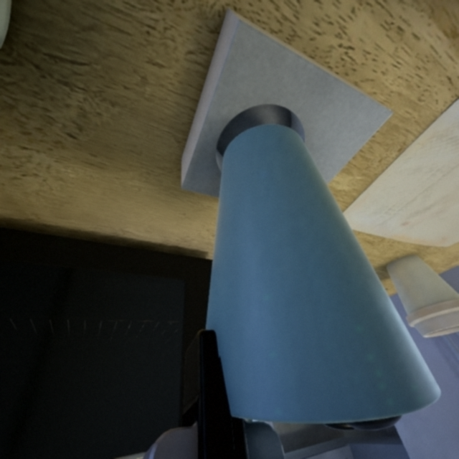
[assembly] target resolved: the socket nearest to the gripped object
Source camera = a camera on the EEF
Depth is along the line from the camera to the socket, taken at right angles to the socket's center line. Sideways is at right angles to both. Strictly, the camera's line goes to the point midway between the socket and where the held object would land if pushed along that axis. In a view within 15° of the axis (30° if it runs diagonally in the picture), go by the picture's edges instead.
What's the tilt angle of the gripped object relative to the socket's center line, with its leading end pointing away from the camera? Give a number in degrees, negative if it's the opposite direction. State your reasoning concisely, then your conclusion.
Leading end at [262, 156]
50 mm back along its center line: [274, 222]
If it were straight, that would be at [283, 209]
The difference has a component of 11.2 px farther from the camera
At about 1.16 px/mm, that's 11.2 / 1.16 = 9.7 mm
Its rear end leans asin(9.7 / 50) = 11° that way, so its leading end points closer to the camera
Answer: -11
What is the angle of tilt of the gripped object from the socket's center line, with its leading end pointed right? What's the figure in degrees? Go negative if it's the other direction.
8
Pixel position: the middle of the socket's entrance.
[260, 152]
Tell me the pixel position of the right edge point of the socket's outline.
[304, 131]
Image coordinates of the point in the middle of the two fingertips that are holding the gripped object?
[207, 339]
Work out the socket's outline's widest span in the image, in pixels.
94 px
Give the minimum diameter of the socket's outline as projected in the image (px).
77 px
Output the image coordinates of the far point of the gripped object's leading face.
[272, 178]
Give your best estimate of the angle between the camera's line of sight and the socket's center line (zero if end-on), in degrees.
34°
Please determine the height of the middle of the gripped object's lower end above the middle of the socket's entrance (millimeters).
6.0 mm
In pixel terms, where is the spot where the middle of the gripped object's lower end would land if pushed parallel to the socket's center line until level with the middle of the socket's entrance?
[260, 151]
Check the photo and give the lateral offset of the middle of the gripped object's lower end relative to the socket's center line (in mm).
0.2 mm
